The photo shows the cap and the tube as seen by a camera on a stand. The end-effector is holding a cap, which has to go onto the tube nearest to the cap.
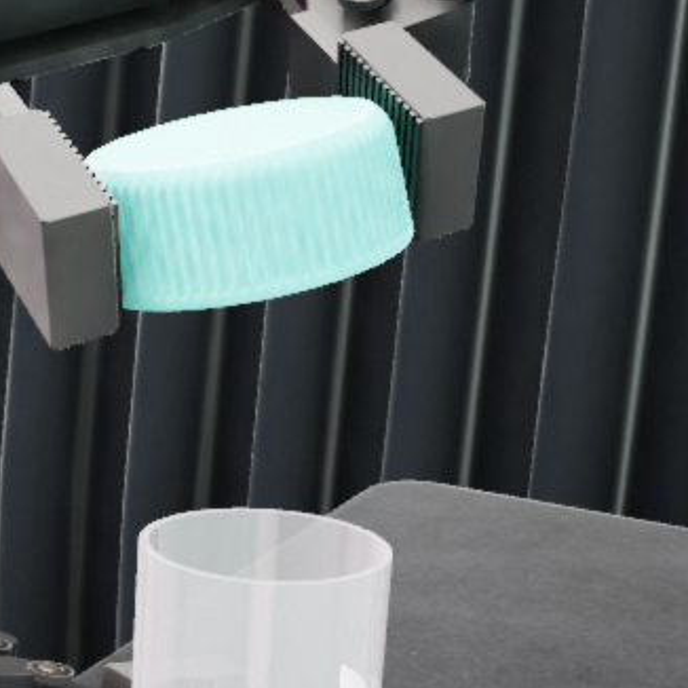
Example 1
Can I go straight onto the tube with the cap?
No. Swing the cap's top 14° right and 4° away from the camera, pivoting on its leading end. Move the cap 3.0 mm right and 0.8 mm toward the camera. Then slide it straight on.
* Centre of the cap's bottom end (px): x=254, y=261
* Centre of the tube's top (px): x=265, y=543
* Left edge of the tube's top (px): x=137, y=535
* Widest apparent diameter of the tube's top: 255 px
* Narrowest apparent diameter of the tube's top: 77 px
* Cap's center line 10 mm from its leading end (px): x=236, y=168
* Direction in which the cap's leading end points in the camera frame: [0.18, 0.92, 0.35]
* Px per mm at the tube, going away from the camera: 2.7
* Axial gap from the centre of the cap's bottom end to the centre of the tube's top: 31.0 mm
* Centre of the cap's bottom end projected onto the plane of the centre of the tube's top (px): x=239, y=539
